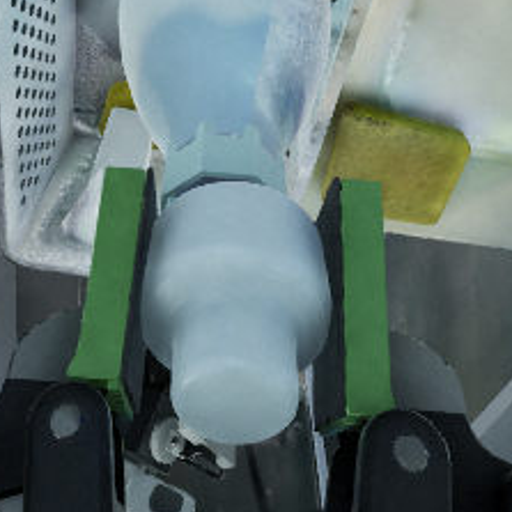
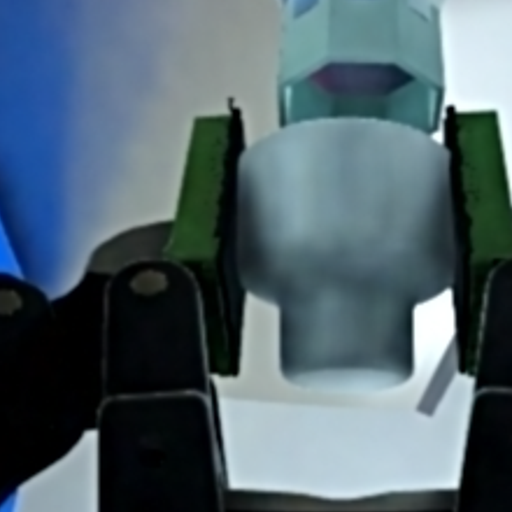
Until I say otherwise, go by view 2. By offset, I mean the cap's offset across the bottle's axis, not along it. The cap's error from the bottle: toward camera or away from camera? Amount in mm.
Away from camera, 2.1 mm.
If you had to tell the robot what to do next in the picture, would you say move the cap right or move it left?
I'd say move it right.
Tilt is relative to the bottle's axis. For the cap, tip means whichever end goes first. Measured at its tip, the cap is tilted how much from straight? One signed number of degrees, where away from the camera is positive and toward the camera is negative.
-8°
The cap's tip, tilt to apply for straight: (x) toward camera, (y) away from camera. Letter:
y
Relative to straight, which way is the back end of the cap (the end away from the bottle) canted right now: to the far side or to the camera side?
Far side
